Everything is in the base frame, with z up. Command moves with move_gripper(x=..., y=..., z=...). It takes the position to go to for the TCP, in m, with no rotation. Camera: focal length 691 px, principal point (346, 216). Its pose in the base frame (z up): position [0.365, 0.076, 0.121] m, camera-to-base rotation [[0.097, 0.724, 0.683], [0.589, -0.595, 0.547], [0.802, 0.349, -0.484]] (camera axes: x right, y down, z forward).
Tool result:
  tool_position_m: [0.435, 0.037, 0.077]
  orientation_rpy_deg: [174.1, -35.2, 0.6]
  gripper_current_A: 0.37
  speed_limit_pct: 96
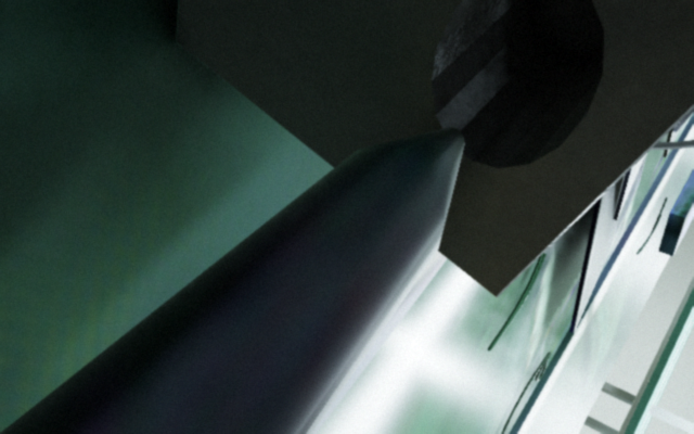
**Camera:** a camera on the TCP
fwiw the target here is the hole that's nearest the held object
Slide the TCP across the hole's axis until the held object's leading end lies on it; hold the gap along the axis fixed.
move_gripper(x=0.423, y=0.037, z=0.084)
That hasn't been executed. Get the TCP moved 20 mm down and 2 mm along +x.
move_gripper(x=0.437, y=0.037, z=0.057)
